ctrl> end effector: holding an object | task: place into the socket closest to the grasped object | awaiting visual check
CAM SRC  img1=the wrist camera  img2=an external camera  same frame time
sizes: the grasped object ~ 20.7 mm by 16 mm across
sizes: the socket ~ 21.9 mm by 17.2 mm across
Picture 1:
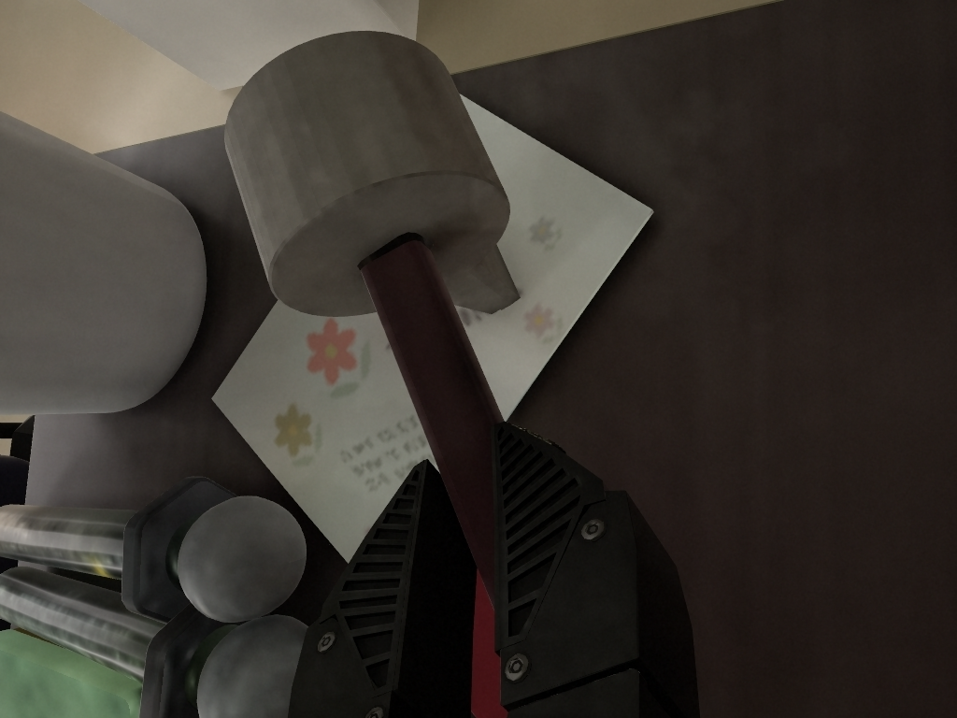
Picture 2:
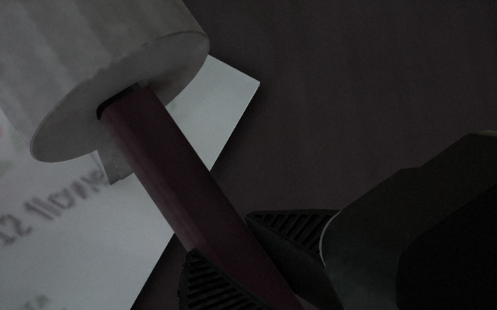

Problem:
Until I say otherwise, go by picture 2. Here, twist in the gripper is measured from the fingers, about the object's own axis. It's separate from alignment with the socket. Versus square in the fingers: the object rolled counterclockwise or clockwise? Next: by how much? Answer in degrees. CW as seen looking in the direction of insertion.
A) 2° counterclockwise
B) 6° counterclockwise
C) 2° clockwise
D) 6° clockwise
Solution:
D
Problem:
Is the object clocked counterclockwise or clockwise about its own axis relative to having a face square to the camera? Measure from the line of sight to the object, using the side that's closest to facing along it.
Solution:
Clockwise
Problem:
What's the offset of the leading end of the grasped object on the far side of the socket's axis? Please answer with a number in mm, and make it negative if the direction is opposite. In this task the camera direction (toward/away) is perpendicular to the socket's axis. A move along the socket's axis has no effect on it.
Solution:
-0.6
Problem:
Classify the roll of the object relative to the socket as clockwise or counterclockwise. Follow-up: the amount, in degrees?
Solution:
Clockwise, 9°
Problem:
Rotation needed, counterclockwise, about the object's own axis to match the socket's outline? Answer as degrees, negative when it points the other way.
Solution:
9
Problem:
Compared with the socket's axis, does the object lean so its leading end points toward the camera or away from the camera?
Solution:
Toward
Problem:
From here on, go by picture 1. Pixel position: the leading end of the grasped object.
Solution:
[396, 262]
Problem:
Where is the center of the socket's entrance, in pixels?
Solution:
[395, 255]
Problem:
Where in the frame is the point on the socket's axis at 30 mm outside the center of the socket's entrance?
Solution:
[429, 341]
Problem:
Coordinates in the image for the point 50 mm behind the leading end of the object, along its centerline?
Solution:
[457, 410]
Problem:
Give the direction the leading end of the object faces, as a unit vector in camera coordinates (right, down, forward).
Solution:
[-0.38, -0.89, 0.25]
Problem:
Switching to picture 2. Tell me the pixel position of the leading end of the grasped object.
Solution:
[125, 104]
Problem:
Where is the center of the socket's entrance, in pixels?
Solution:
[122, 99]
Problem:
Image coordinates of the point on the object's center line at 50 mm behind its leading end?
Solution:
[201, 216]
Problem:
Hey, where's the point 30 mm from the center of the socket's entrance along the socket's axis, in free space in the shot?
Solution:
[167, 165]
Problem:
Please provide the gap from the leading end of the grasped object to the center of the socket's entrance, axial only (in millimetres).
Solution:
2.3 mm
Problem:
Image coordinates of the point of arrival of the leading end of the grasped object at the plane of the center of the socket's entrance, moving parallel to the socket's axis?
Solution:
[121, 99]
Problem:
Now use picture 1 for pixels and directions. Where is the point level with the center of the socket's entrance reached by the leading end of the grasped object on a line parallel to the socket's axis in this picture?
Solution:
[394, 255]
